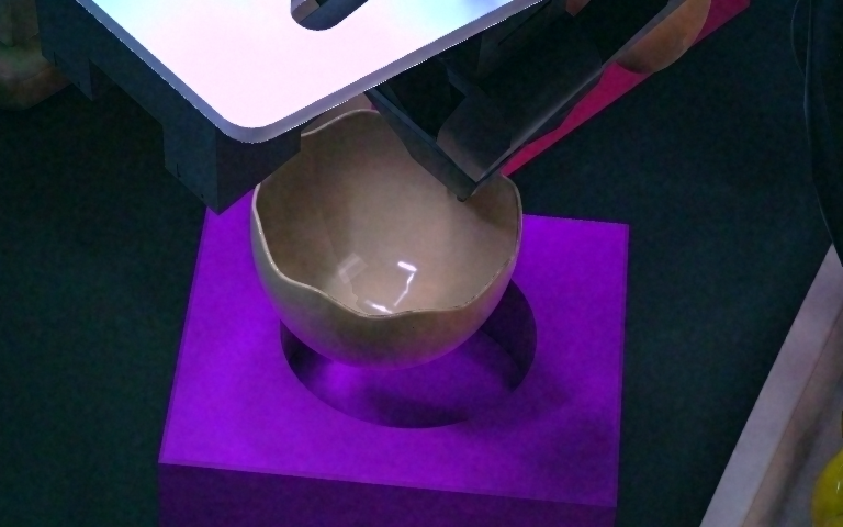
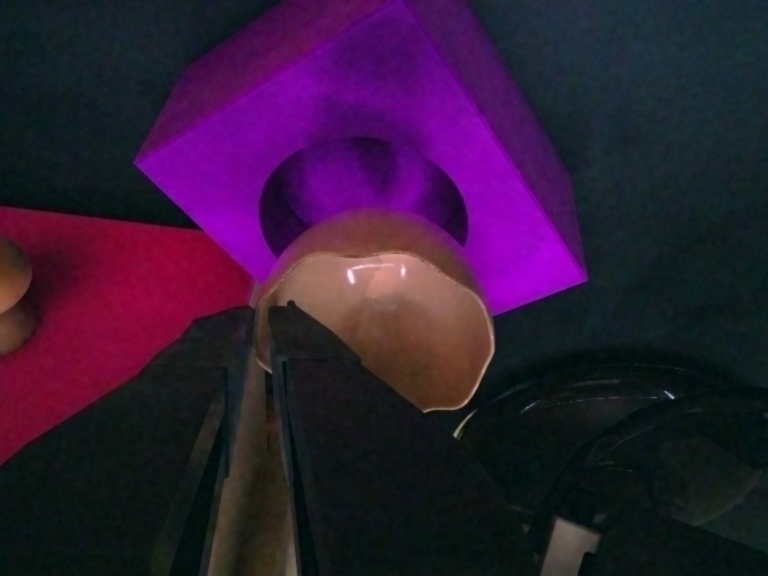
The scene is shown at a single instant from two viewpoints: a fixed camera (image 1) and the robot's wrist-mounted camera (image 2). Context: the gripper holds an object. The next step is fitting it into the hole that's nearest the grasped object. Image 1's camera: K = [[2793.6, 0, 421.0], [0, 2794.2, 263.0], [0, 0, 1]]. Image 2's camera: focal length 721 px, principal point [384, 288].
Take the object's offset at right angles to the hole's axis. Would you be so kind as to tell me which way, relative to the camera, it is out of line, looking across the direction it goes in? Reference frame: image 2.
Away from the camera
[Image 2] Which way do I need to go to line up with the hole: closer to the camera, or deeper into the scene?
Closer to the camera.
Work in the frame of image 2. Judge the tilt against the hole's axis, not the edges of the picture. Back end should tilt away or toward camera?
away
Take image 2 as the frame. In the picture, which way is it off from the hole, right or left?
right
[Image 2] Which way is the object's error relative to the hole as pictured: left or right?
Right
